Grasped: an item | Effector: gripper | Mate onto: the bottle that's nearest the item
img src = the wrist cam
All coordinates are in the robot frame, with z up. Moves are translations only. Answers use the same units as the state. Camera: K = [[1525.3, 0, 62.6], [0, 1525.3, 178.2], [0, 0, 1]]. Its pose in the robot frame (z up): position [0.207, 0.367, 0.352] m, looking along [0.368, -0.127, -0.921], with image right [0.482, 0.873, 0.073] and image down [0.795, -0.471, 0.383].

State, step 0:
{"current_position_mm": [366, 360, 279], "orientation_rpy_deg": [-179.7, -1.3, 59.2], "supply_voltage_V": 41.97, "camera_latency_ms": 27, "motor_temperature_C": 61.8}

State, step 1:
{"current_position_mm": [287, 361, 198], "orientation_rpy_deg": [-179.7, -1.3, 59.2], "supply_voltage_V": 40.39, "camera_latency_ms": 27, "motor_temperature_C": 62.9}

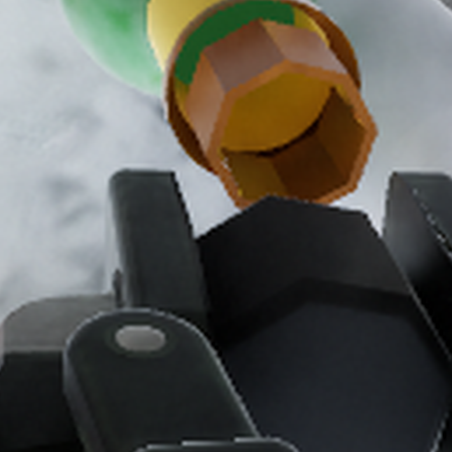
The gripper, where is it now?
[287, 361, 198]

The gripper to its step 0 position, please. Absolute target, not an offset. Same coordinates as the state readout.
[366, 360, 279]
